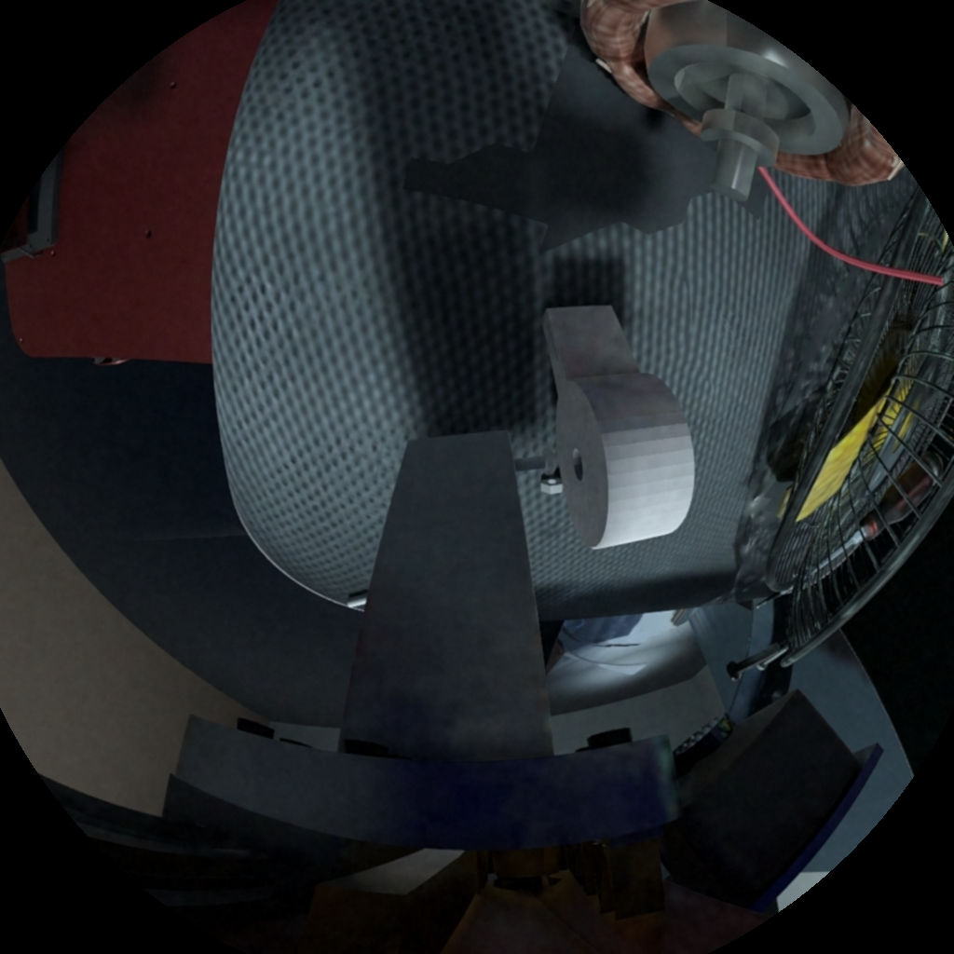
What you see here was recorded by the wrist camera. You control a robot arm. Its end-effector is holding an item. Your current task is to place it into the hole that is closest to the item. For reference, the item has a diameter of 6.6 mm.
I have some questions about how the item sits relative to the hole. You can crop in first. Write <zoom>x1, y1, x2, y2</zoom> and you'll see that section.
<zoom>500, 400, 610, 510</zoom>
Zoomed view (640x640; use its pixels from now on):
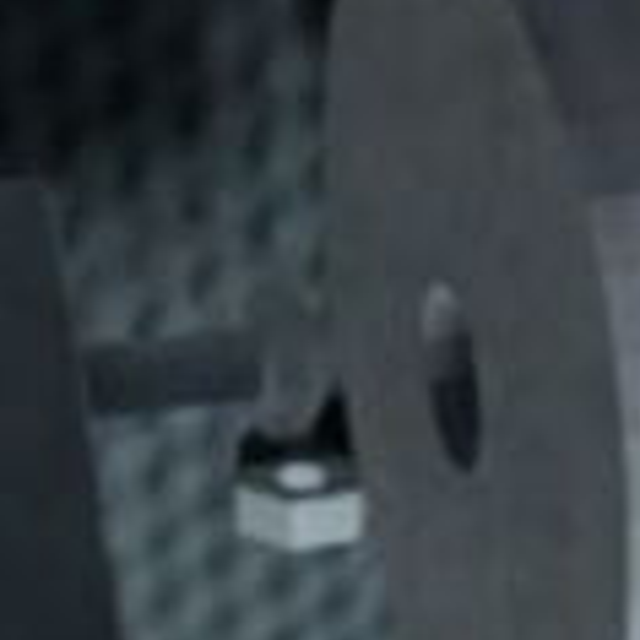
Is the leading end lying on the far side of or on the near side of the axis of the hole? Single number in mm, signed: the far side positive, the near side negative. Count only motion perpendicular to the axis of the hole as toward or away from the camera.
2.9
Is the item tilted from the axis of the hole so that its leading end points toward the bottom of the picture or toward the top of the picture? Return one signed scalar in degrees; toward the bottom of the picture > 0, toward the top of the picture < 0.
1
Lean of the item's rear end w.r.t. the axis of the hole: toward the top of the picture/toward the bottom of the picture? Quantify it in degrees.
up, 1°
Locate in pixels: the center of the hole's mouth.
x=451, y=379
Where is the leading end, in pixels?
x=320, y=353
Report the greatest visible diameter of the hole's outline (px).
193 px
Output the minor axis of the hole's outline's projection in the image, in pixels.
52 px
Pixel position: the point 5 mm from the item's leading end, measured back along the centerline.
x=204, y=368
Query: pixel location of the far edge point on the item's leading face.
x=305, y=357
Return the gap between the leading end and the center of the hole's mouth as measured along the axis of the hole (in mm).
4.7 mm
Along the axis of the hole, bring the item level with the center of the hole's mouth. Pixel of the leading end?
x=426, y=338
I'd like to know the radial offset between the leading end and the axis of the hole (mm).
3.4 mm
